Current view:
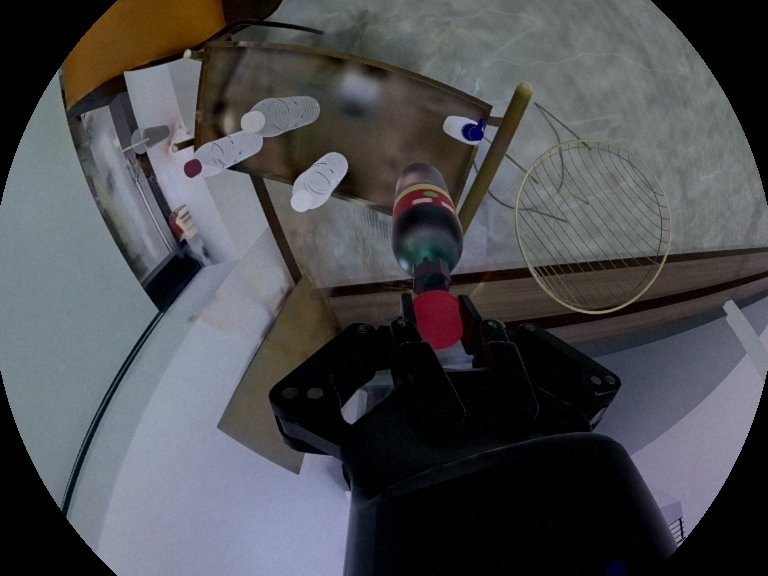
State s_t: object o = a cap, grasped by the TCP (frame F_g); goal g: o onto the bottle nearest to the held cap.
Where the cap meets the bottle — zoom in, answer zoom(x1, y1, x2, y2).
zoom(390, 270, 500, 380)
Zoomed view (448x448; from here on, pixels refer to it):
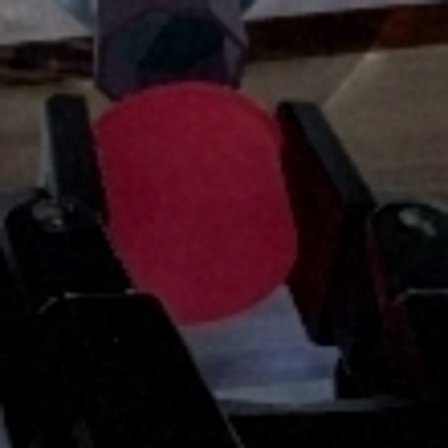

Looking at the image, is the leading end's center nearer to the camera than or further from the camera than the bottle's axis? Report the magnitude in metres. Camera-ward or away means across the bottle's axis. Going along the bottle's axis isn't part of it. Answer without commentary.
Further, 0.005 m

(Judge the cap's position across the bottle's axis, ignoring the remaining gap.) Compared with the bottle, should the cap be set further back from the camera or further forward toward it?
Further forward
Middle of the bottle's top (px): [170, 67]
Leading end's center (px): [179, 162]
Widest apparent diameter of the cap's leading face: 213 px
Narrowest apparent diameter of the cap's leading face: 152 px
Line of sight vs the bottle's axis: 40 deg
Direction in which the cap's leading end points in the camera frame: [0.03, -0.63, 0.77]
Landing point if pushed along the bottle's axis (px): [172, 90]
